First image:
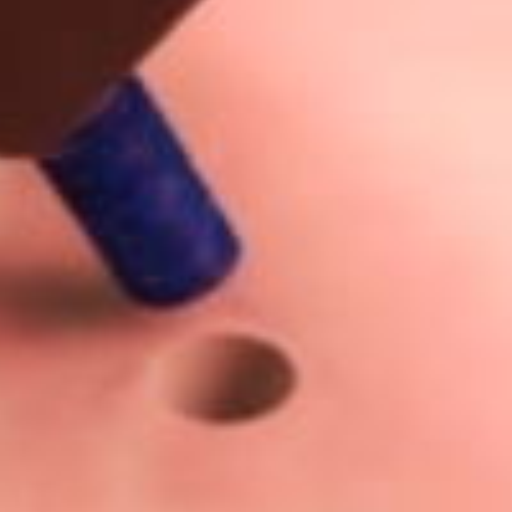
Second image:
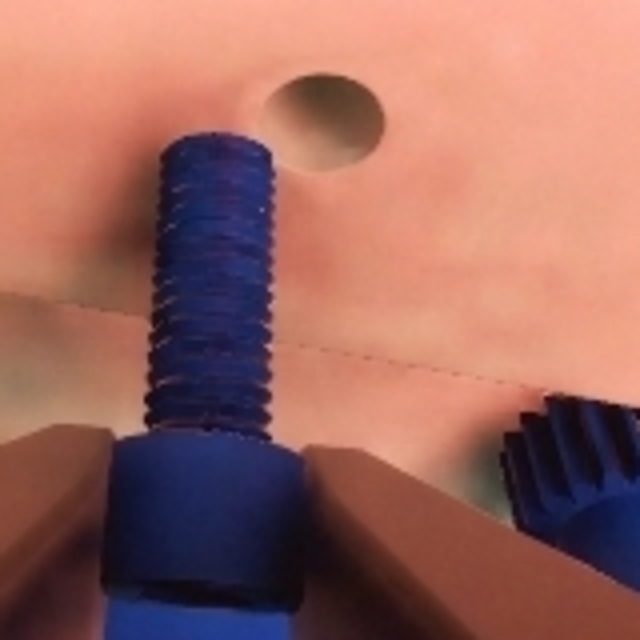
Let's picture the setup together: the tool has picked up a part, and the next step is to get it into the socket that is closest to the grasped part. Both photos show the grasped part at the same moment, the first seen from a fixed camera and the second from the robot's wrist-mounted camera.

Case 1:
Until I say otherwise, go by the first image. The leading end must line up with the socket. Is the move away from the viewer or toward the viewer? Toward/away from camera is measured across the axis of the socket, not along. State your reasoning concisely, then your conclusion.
The first image: leading end at (183, 269), socket at (220, 375)
The second image: leading end at (218, 158), socket at (320, 126)
Let g be the gap along the axis, d the offset away from the first image's camera, and s the offset to the right in the first image
s ≈ -2.4 mm
In the first image it looks 7.2 mm out along the axis: 0.76 g + 0.65 d + 0.01 s = 7.2
In the second image it looks -7.3 mm across the axis (right is positive): -0.9 d + 0.44 s = -7.3
Solving: g = 3.6 mm, d = 6.9 mm
So: Toward
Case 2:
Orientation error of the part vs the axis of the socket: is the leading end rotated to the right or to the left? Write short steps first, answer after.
Leading end at (183, 269)
10 mm back along its center line: (114, 164)
If it were straight, that would be at (182, 138)
The difference has a component of 67.8 px to the left
At about 16.42 px/mm, that's 67.8 / 16.42 = 4.1 mm
Its tail end leans asin(4.1 / 10) = 24° that way, so its leading end points to the right
So: Right
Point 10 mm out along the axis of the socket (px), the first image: (223, 248)
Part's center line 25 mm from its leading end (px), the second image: (202, 545)
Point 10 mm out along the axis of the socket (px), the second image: (332, 221)
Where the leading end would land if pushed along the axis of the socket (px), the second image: (217, 127)
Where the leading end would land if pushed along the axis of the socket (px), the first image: (183, 311)
